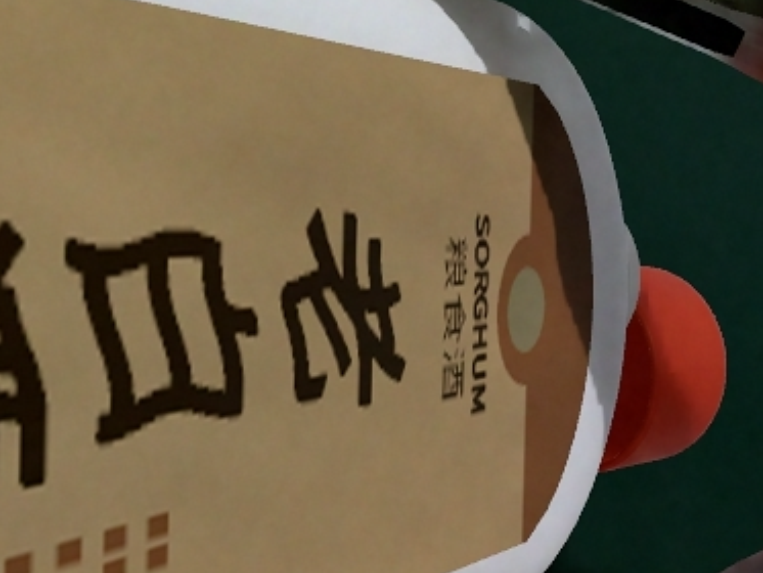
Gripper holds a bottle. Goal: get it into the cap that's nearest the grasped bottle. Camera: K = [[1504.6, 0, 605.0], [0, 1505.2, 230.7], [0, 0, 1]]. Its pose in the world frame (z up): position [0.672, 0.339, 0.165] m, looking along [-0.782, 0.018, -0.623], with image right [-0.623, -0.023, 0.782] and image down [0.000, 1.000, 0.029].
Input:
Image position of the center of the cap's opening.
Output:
[574, 370]
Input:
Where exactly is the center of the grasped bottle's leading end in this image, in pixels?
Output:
[557, 275]
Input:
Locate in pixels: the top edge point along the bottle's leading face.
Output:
[549, 185]
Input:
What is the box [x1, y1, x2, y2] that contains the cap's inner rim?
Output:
[503, 275, 650, 466]
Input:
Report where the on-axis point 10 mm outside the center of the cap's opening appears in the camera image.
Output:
[526, 376]
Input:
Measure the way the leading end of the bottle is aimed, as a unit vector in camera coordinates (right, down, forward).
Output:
[0.34, 0.00, 0.94]
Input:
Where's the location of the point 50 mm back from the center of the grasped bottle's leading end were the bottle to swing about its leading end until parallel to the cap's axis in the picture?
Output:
[253, 285]
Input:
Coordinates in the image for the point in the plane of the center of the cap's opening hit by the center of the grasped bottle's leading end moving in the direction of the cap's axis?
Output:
[606, 273]
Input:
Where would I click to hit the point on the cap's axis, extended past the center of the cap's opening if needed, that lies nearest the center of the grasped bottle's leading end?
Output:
[524, 376]
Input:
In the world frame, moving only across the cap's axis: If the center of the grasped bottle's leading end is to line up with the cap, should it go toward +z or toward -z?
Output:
-z
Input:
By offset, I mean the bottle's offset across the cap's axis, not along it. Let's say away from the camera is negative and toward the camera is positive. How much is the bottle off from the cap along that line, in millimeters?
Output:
+7.1 mm
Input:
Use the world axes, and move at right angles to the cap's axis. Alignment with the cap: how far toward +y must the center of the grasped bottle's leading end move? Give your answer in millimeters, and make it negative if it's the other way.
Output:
13.9
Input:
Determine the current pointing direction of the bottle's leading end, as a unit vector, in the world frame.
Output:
[-0.95, 0.01, -0.32]
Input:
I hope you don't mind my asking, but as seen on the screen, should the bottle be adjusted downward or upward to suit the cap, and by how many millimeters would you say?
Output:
Downward, 13.1 mm
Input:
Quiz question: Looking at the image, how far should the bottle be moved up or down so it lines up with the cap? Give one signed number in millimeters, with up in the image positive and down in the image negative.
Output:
-13.1 mm
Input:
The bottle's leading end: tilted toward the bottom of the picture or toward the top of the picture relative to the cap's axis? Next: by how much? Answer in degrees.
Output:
up, 2°
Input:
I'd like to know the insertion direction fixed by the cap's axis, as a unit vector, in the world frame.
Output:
[-1.00, 0.00, 0.00]
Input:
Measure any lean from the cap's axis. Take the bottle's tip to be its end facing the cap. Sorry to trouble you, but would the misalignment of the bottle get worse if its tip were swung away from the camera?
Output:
Yes
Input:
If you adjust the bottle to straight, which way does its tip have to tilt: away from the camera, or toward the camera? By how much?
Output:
Toward the camera, 18 degrees
